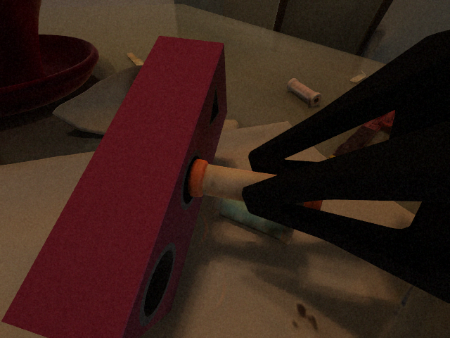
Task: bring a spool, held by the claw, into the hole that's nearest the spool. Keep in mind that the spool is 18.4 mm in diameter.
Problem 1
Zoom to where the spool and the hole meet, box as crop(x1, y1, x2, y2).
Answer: crop(150, 130, 250, 230)
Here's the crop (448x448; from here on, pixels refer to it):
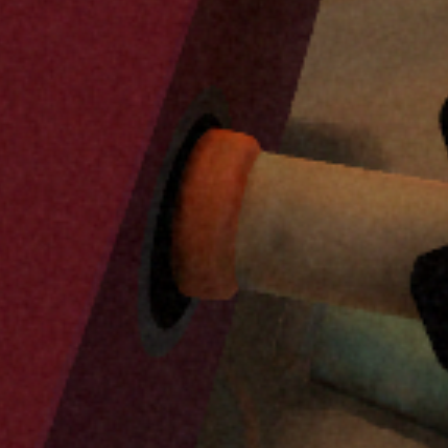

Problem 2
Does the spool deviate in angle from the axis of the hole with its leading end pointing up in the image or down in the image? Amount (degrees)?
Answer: down, 2.4 degrees

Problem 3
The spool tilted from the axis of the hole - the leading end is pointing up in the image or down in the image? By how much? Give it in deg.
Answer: down, 2.4 degrees

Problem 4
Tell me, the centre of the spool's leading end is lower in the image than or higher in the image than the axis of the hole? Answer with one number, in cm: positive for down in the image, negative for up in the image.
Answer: -0.13

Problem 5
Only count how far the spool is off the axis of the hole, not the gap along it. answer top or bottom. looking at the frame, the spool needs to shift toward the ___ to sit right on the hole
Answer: bottom

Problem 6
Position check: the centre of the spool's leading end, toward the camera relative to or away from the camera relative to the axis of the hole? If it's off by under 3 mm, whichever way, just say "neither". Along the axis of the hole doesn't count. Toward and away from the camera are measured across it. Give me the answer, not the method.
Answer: neither
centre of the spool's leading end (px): (193, 210)
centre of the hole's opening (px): (190, 221)
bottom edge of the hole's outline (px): (166, 330)
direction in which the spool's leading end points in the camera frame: [-0.98, -0.15, 0.13]
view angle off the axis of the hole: 74.2 degrees
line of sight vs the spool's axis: 73.7 degrees

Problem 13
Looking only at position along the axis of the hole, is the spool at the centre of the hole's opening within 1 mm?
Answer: yes
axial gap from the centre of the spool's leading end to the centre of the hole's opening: 0.06 cm
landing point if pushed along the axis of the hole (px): (188, 209)
